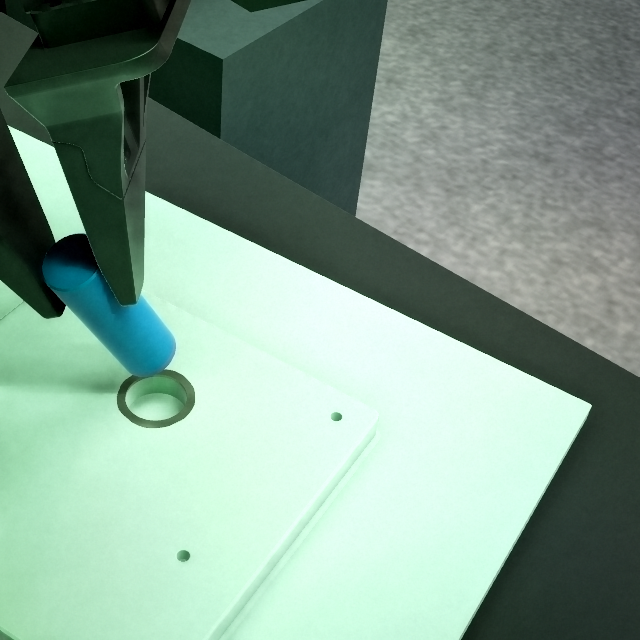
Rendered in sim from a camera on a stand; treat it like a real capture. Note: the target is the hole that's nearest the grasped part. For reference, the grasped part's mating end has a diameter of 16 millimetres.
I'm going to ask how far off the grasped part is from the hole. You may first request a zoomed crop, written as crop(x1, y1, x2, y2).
crop(0, 180, 310, 490)
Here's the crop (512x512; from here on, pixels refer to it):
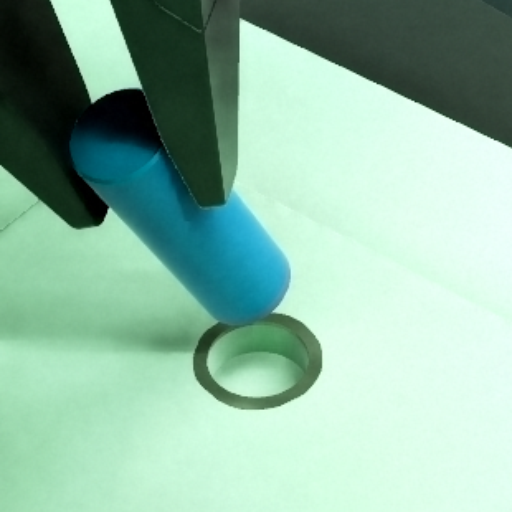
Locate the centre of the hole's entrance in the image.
[258, 358]
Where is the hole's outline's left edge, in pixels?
[206, 360]
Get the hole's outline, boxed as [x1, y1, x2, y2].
[207, 321, 308, 397]
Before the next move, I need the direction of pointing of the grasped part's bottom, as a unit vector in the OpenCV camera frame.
[0.23, 0.45, 0.86]
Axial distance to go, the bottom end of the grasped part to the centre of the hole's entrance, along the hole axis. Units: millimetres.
12.3 mm
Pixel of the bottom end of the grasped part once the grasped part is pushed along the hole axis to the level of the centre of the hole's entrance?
[247, 332]
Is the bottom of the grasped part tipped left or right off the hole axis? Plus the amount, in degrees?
Right, 21°
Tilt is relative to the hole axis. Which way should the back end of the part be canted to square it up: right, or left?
It should be canted right.
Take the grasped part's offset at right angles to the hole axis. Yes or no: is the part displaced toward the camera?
No
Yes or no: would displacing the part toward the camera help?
Yes
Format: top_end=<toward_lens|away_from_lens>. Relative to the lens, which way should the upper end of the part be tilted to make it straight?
top_end=away_from_lens
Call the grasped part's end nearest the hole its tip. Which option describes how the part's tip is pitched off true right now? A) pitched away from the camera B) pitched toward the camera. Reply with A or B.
A
